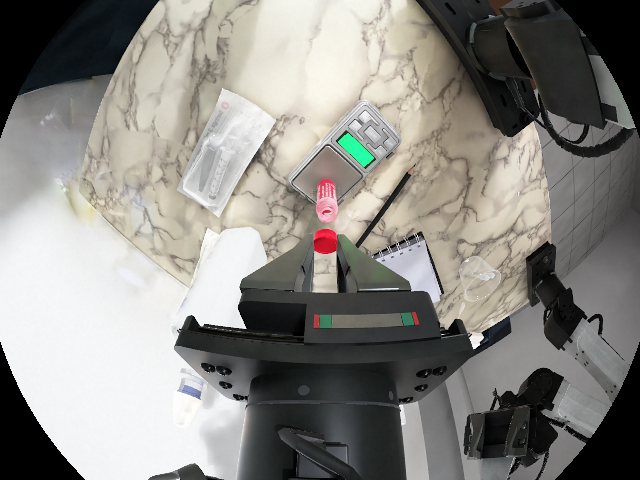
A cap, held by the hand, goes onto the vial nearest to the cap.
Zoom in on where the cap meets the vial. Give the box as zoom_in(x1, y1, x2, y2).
zoom_in(260, 160, 360, 260)
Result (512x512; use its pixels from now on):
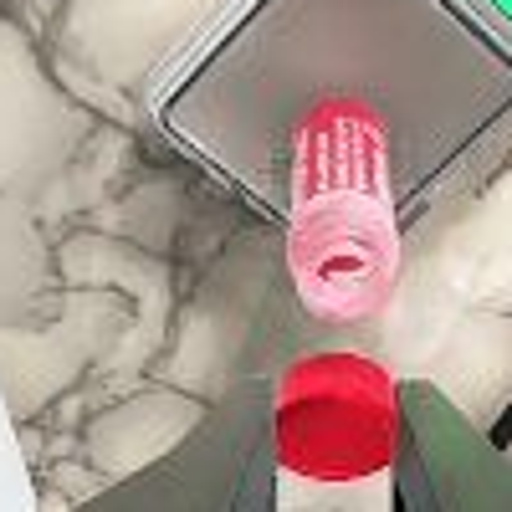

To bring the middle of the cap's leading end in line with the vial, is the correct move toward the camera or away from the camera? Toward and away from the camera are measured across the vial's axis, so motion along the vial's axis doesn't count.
away

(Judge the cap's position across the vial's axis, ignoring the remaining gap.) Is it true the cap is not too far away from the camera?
Yes

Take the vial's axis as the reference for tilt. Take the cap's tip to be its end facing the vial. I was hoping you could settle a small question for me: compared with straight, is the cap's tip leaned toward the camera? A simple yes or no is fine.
Yes

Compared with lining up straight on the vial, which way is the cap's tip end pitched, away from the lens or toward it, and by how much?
Toward the lens, 14°
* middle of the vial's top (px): (343, 282)
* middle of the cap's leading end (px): (334, 390)
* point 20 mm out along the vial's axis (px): (345, 349)
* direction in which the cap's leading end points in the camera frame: [0.01, -0.76, 0.65]
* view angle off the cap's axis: 49 degrees
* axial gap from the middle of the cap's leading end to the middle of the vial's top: 35 mm
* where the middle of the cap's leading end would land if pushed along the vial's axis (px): (333, 263)
